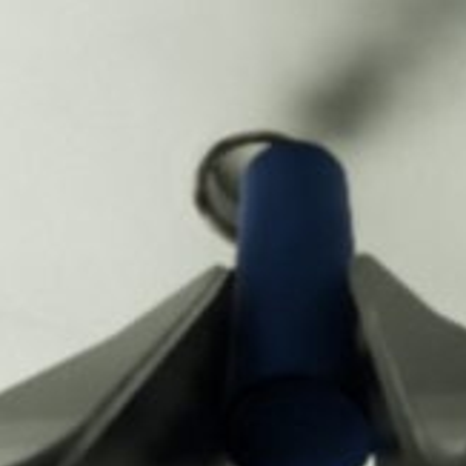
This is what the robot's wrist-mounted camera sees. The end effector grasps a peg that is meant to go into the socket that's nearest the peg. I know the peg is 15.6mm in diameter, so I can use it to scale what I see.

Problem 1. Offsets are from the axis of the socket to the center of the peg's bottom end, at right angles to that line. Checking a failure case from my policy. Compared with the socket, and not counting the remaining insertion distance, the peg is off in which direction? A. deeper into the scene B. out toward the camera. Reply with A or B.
B

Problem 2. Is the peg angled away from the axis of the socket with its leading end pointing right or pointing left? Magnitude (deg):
1° left

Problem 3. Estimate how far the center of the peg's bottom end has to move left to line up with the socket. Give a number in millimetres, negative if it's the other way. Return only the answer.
5.2

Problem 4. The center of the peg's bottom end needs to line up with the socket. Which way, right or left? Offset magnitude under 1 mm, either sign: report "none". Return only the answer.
Left
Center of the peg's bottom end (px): [294, 186]
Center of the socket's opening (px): [260, 191]
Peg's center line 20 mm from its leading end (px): [295, 266]
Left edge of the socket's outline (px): [207, 188]
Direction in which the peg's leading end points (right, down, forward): [0.06, -0.34, 0.94]
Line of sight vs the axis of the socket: 31°
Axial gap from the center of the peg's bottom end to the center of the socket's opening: 11.5 mm
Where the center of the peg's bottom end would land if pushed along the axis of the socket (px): [294, 148]
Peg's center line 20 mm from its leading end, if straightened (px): [294, 265]
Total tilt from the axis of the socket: 1°
